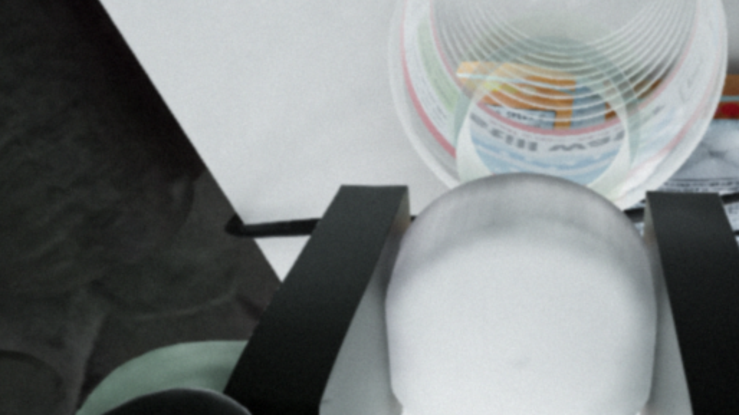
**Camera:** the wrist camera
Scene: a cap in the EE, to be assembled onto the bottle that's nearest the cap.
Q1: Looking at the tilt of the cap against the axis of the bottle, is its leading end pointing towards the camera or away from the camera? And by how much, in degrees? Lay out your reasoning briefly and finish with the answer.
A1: If it were straight, the cap would be seen about 32° from end-on
It's seen about 32° from end-on
Its rear end leans 32 - 32 = 0°
=> 0°
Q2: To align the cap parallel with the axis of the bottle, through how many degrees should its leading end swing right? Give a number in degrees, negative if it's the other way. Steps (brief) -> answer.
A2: Leading end at x=521, y=292
10 mm back along its center line: x=518, y=350
If it were straight, that would be at x=514, y=349
The difference has a component of 4.1 px right
At about 10.82 px/mm, that's 4.1 / 10.82 = 0.4 mm
Its rear end leans asin(0.4 / 10) = 2° that way, so its leading end points left
=> 2
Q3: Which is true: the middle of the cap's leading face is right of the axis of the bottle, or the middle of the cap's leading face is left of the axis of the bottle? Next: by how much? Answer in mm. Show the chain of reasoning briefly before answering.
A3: Leading end at x=521, y=292, bottle at x=545, y=131
Gap along the axis ≈ 45.4 mm
Pushed straight on, it lands at x=542, y=133
Its miss has a component of 2.4 px left
Scale that way ≈ 6.72 px/mm
Offset = 2.4 / 6.72 = 0.4 mm
=> 0.4 mm left
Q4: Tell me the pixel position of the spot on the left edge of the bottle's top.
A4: x=452, y=120
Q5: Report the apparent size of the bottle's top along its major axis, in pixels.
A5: 189
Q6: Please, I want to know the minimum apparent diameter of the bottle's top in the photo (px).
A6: 174
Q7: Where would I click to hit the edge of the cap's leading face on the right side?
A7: x=654, y=307
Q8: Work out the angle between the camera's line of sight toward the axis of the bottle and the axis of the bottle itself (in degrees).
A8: 21
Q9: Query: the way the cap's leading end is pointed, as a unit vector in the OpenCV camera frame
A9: [0.10, -0.49, 0.87]
